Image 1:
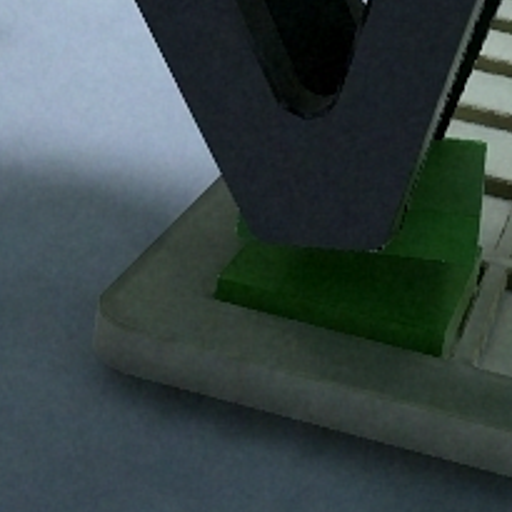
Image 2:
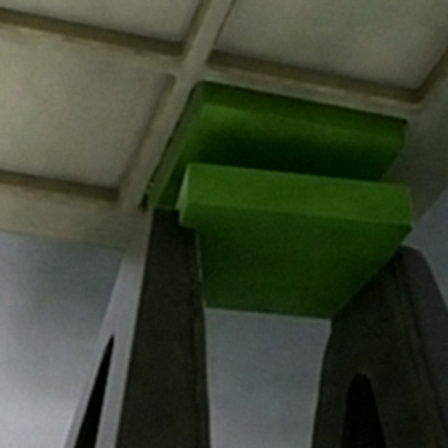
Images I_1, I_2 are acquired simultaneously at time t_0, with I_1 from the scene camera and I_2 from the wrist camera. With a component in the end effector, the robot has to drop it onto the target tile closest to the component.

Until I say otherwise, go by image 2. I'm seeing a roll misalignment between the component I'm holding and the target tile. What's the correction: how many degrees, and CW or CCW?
7.7° CW

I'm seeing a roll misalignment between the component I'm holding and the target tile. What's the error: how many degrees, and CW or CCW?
7.7° CCW

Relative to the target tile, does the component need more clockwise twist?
Yes.

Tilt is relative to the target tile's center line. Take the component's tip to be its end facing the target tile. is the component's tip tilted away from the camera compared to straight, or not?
no

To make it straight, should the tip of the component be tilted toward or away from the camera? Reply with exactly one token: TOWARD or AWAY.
AWAY

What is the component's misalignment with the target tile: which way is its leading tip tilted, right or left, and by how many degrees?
Right, 2.4 degrees

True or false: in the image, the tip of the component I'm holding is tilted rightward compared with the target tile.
True
